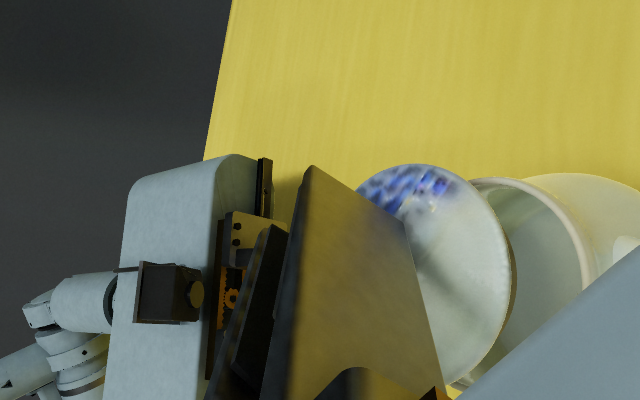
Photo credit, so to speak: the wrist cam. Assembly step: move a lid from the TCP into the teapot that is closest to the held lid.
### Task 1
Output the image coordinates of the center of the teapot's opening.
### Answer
(476, 282)
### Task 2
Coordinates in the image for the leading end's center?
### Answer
(433, 276)
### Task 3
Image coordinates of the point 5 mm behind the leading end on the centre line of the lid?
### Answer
(424, 275)
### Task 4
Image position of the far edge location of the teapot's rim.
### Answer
(399, 270)
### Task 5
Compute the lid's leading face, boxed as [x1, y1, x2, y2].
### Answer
[366, 190, 518, 366]
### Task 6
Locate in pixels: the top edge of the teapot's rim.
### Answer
(488, 182)
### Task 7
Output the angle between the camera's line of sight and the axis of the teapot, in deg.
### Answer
33
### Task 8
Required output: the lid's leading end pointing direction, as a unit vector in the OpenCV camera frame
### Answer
[0.70, 0.15, 0.70]
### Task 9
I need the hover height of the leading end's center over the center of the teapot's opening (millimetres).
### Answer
2.8
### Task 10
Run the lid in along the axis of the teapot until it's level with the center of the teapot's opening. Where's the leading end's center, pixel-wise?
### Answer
(439, 276)
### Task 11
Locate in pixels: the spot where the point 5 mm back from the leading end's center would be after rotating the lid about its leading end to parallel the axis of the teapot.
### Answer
(423, 274)
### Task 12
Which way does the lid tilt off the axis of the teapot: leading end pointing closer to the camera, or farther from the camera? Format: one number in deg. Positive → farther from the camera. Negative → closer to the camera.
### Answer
5
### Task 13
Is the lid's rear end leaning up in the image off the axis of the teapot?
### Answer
No
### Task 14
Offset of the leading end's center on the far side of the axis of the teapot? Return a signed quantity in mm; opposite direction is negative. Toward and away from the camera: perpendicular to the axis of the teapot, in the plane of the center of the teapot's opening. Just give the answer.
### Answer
13.2
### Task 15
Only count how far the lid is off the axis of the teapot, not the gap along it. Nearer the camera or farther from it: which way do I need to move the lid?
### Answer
Nearer the camera.
